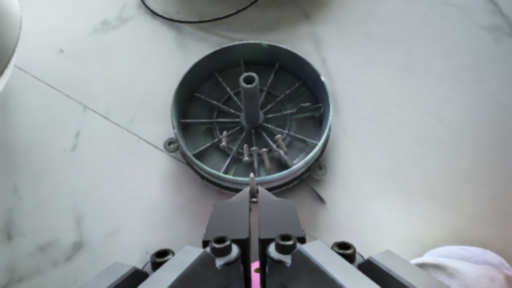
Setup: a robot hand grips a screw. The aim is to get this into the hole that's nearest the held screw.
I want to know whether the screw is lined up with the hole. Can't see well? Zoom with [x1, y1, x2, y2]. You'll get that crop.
[160, 108, 340, 288]
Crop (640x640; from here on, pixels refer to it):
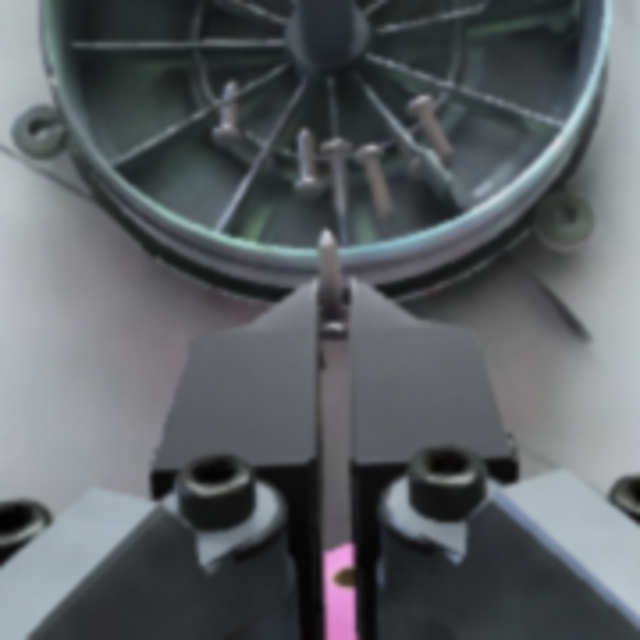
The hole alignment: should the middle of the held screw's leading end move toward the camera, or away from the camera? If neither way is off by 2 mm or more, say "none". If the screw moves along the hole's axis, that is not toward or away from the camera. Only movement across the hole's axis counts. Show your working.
Leading end at (335, 343), hole at (357, 576)
Gap along the axis ≈ 34.5 mm
Pushed straight in, it lands at (357, 597)
Its miss has a component of 20.8 px toward the camera
Scale that way ≈ 3.36 px/mm
Offset = 20.8 / 3.36 = 6.2 mm
So: away
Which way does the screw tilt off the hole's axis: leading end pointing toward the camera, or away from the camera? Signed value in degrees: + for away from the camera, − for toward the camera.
-11
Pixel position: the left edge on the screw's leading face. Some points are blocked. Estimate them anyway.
(313, 345)
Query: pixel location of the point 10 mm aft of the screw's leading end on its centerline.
(329, 269)
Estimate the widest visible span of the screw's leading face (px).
45
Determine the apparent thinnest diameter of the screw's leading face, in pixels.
1
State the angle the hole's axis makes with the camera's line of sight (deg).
65
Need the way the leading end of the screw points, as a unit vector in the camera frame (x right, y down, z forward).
[0.09, 0.98, -0.19]
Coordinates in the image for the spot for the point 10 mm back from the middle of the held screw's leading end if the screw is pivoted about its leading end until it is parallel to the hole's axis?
(329, 270)
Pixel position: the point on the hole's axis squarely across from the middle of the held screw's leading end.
(336, 334)
